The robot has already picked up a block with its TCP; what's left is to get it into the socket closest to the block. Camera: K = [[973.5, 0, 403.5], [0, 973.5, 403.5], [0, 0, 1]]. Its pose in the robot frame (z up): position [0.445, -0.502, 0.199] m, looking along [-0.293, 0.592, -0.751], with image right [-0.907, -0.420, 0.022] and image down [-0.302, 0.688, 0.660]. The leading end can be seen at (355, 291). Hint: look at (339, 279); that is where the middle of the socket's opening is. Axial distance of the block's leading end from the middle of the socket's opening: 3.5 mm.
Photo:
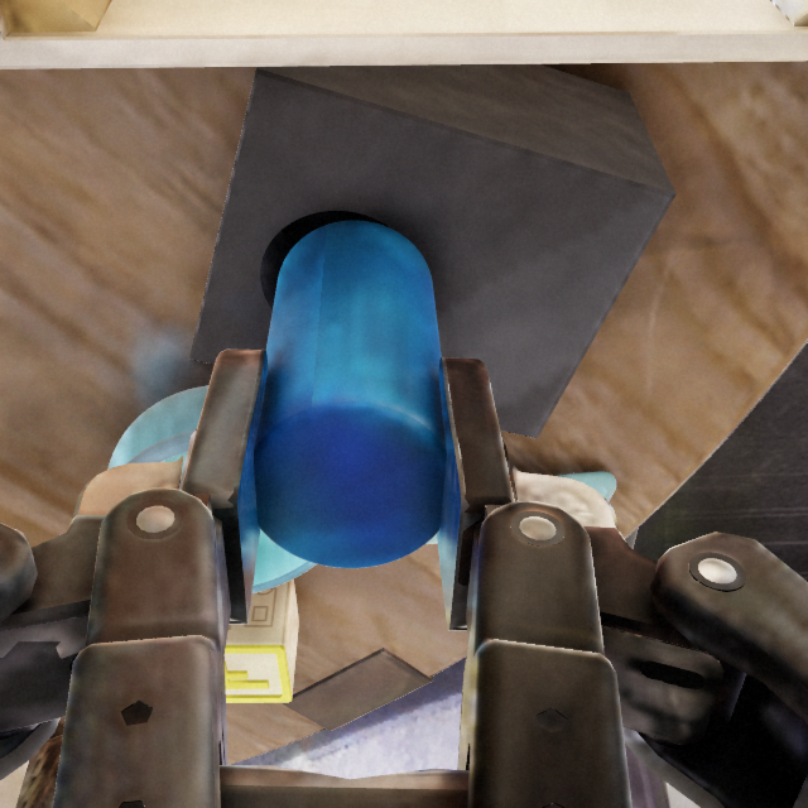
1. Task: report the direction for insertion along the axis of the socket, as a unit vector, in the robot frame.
[0.00, 0.00, -1.00]
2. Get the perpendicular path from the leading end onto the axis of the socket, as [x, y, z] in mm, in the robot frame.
[2.9, 1.1, 0.0]
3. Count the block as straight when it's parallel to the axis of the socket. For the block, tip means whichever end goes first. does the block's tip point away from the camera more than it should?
yes
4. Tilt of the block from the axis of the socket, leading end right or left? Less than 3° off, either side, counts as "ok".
ok
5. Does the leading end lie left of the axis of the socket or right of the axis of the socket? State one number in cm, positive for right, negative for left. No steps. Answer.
+0.3
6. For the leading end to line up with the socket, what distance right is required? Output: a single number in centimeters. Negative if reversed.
-0.3
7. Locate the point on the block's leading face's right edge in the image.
(432, 294)
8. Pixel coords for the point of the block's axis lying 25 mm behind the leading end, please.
(353, 360)
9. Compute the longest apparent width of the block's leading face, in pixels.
155
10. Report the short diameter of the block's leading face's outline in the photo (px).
138
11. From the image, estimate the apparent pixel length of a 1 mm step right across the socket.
5.3
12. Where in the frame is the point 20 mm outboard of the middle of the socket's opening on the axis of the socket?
(335, 344)
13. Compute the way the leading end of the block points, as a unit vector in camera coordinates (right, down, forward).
[-0.03, -0.56, 0.83]
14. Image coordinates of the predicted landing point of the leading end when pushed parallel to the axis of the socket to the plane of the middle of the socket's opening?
(355, 280)
